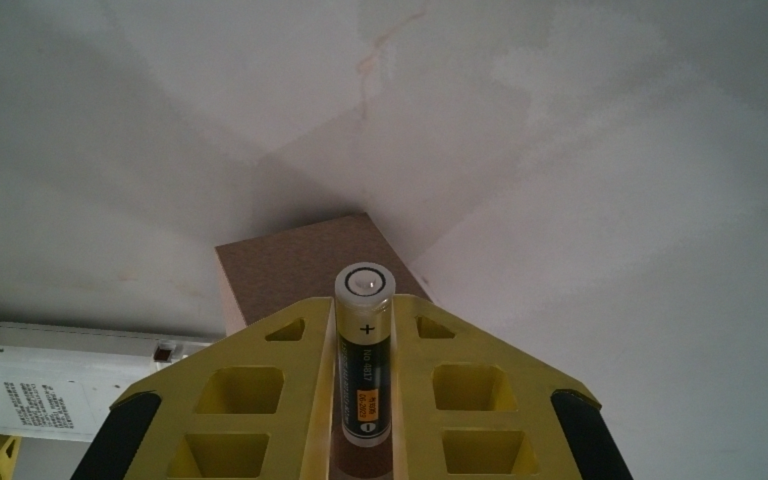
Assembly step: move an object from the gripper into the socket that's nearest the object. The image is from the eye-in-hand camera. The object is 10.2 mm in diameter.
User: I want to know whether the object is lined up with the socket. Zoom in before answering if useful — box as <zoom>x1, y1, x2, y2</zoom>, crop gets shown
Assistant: <zoom>220, 250, 450, 480</zoom>
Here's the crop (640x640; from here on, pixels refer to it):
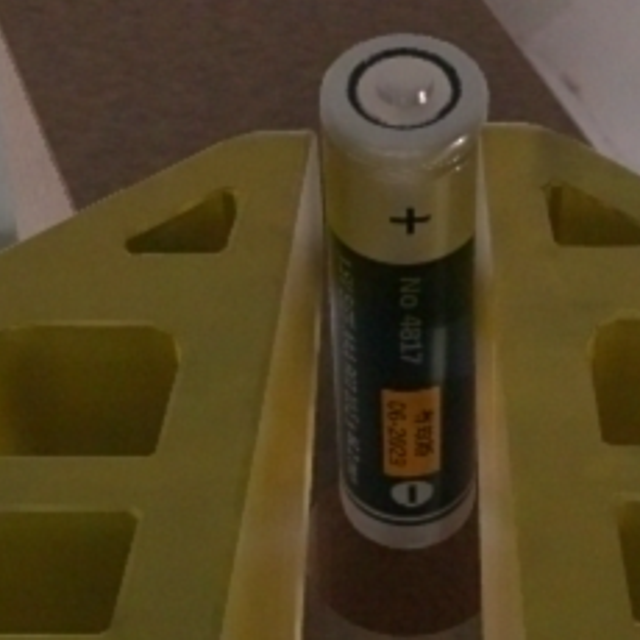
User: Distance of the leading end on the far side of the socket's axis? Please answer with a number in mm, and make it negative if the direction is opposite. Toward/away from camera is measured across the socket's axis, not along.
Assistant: 2.0
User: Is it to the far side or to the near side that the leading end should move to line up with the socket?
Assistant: near side
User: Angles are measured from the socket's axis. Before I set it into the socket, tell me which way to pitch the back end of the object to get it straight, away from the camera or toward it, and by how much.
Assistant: Away from the camera by 4°
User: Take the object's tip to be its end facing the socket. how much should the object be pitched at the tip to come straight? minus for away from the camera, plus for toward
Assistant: +4°
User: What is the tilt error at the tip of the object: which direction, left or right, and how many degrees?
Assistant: Right, 2°
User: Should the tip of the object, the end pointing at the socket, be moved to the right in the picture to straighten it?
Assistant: No
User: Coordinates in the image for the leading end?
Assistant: (408, 494)
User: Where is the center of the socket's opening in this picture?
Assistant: (407, 543)
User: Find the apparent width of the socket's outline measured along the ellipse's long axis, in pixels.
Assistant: 209
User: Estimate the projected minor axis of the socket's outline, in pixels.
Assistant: 177
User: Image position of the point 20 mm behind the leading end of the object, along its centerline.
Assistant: (406, 330)
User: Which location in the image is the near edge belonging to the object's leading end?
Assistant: (406, 554)
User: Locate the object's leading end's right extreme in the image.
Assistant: (475, 495)
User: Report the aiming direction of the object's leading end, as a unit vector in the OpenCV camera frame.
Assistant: [-0.01, 0.75, 0.66]
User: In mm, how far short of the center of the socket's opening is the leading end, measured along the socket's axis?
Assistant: 3.4 mm
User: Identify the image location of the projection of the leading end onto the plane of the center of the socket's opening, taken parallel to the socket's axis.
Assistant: (407, 521)
